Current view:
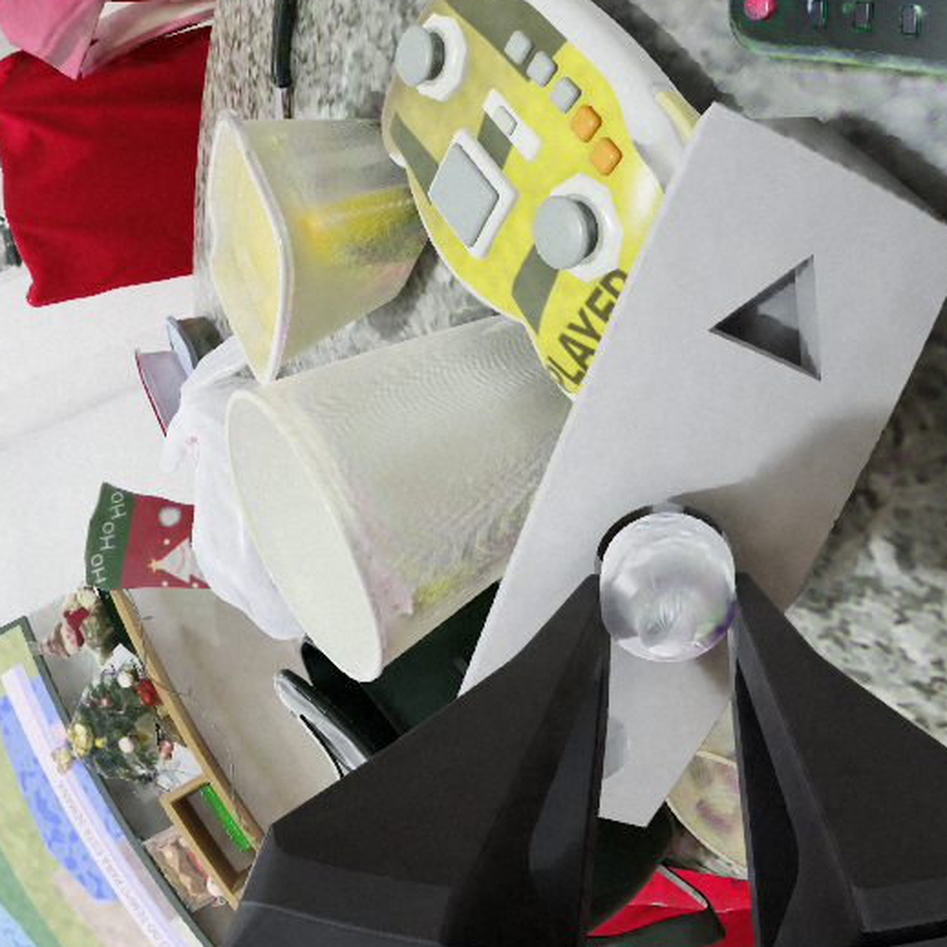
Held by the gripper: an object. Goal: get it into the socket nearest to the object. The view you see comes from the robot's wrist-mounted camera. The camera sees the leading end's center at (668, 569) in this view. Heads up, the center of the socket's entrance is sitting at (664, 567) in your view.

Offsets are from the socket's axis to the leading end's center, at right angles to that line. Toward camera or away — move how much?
2.7 mm away from the camera.
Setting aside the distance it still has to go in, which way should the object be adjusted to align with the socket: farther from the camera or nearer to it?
Farther
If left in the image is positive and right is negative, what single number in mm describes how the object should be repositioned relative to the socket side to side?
+0.7 mm
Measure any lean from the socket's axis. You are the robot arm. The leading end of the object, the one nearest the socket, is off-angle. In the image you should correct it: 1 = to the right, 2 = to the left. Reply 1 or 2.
2
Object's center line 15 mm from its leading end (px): (667, 615)
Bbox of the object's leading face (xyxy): [603, 510, 733, 623]
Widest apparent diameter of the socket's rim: 139 px
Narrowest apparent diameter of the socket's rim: 120 px
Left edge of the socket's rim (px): (595, 578)
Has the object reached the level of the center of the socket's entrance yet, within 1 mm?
No
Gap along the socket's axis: 6.0 mm
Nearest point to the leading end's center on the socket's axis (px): (666, 583)
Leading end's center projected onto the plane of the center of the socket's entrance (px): (665, 554)
